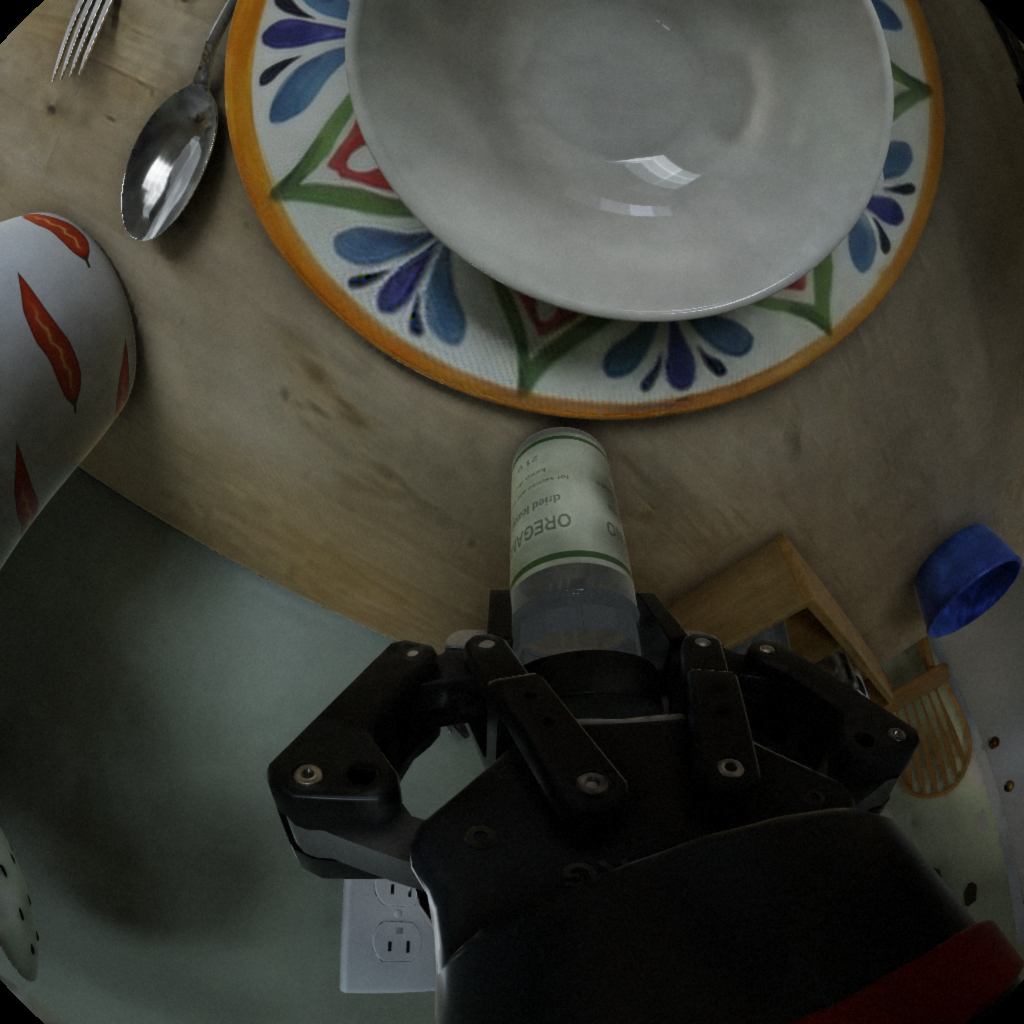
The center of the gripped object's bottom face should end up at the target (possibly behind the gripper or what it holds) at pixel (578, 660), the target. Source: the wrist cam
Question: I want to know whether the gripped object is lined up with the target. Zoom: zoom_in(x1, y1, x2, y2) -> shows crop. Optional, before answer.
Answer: zoom_in(460, 490, 700, 730)
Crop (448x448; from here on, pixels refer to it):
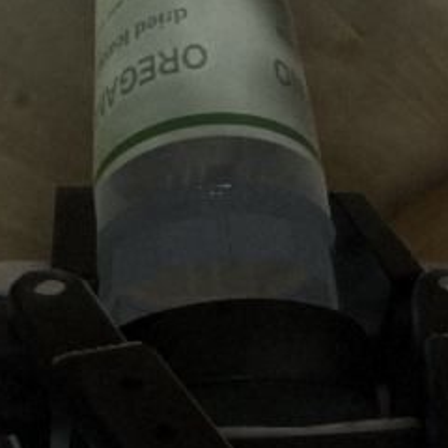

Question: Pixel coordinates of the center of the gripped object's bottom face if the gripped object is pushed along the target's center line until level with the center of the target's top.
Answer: (220, 310)

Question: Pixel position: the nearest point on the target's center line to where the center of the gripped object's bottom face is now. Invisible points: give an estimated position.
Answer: (225, 375)

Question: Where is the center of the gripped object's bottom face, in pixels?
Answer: (225, 368)

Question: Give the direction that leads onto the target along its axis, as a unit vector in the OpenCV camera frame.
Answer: [0.00, -0.69, 0.72]

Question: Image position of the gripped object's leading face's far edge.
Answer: (230, 421)

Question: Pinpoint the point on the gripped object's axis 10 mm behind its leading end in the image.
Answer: (230, 421)

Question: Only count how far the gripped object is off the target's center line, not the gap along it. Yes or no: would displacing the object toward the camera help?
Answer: No

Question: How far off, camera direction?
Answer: 3.0 mm too close to the camera.

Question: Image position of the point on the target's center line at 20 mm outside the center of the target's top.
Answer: (229, 418)

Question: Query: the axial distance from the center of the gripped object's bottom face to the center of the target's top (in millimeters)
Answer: 11.7 mm

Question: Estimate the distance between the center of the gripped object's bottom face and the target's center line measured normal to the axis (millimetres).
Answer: 3.0 mm
